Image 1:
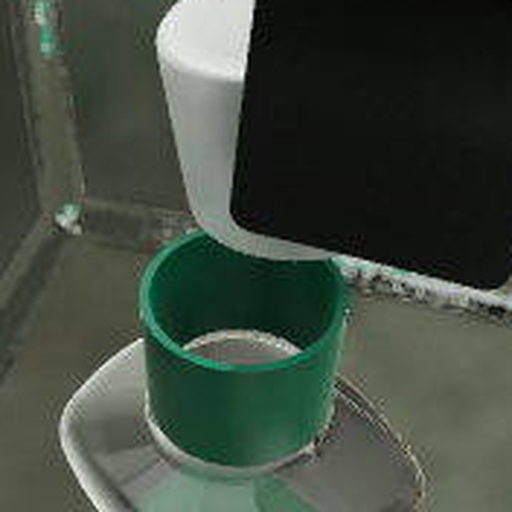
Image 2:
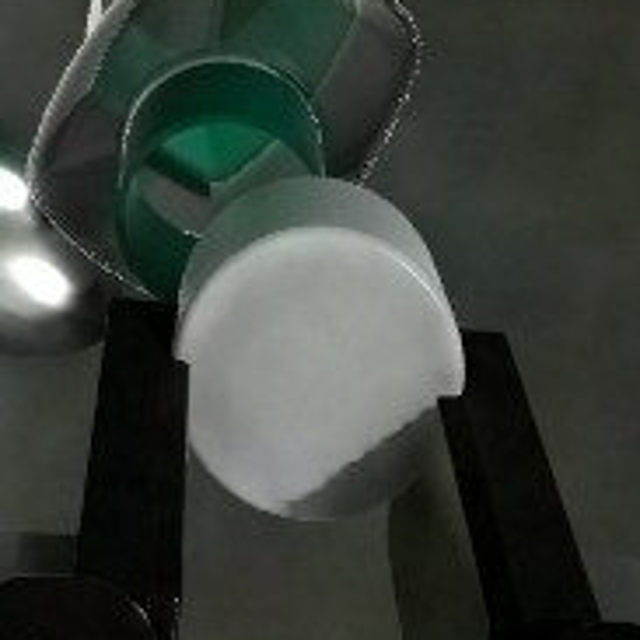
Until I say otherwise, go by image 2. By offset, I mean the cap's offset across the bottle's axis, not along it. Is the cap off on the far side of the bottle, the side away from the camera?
Yes
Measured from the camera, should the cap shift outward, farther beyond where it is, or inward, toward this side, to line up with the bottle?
Inward
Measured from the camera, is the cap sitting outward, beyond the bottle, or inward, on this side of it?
Outward
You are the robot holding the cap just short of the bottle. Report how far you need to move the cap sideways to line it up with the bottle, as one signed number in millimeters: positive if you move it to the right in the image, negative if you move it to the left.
-7.5 mm
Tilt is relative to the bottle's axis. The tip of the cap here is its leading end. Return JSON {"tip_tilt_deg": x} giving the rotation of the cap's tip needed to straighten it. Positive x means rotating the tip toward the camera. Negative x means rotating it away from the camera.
{"tip_tilt_deg": 10}
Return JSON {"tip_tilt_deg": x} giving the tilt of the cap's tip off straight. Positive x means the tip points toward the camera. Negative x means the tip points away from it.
{"tip_tilt_deg": -10}
